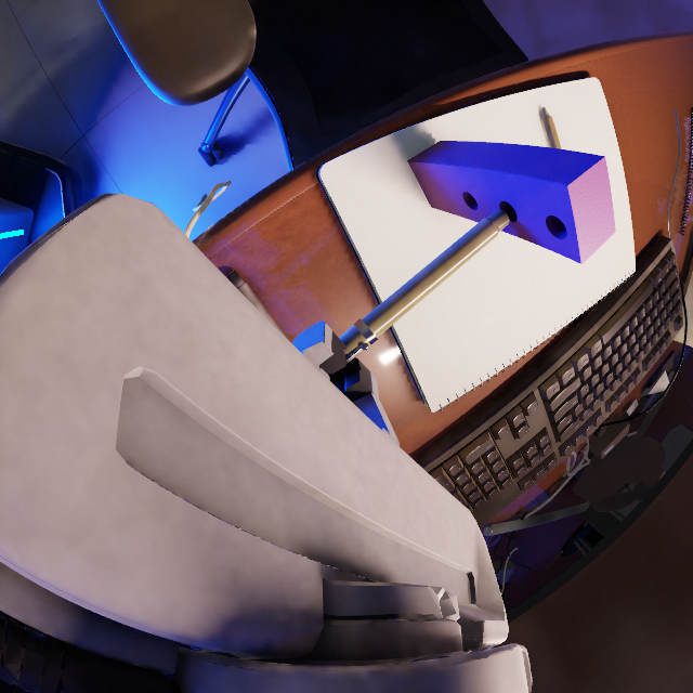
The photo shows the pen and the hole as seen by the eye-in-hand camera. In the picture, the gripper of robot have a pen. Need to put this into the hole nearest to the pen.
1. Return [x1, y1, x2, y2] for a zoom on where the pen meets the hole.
[430, 150, 540, 260]
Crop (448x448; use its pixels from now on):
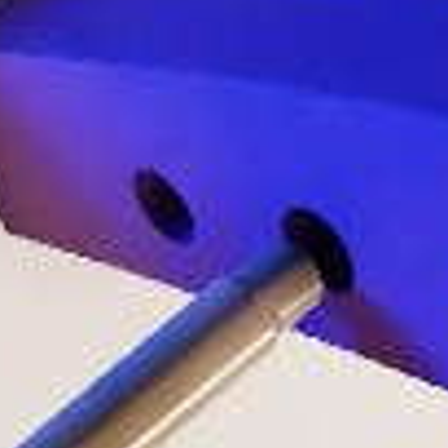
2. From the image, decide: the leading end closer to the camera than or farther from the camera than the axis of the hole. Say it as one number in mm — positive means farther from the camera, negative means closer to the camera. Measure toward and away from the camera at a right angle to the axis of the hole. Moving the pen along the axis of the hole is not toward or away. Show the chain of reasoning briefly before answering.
Leading end at [298, 269], hole at [318, 250]
Gap along the axis ≈ 1.4 mm
Pushed straight in, it lands at [306, 263]
Its miss has a component of 16.9 px farther from the camera
Scale that way ≈ 4.2 px/mm
Offset = 16.9 / 4.2 = 4.0 mm
Answer: 4.0
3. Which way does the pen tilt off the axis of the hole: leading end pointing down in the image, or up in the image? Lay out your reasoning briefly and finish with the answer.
Leading end at [298, 269]
30 mm back along its center line: [127, 414]
If it were straight, that would be at [121, 402]
The difference has a component of 12.8 px down in the image
At about 8.86 px/mm, that's 12.8 / 8.86 = 1.4 mm
Its tail end leans asin(1.4 / 30) = 3° that way, so its leading end points up in the image
Answer: Up
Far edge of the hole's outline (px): [298, 265]
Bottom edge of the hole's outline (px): [348, 291]
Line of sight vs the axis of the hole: 58 deg
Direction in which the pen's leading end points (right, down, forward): [0.76, -0.64, -0.07]
